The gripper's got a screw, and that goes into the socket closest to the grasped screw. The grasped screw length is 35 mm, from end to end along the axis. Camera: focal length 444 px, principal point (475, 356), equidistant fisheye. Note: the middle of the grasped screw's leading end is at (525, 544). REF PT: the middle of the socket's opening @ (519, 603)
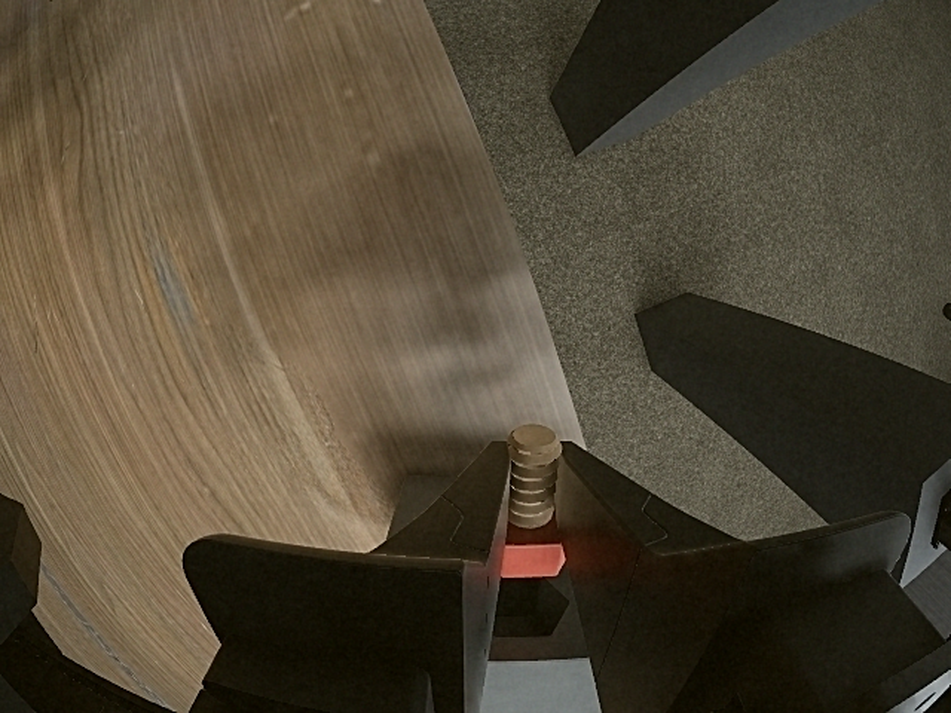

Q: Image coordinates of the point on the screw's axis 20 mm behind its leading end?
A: (530, 487)
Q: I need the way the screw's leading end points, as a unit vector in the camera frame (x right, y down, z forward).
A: [-0.01, 0.93, 0.37]
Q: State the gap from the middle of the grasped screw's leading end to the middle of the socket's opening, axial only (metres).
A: 0.0256
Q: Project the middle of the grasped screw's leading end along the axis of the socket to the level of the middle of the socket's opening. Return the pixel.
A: (517, 608)
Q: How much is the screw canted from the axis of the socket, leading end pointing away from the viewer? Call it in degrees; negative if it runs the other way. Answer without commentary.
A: 7
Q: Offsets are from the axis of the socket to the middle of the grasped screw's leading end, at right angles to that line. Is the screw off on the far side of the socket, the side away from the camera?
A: No
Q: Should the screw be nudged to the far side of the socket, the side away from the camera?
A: Yes
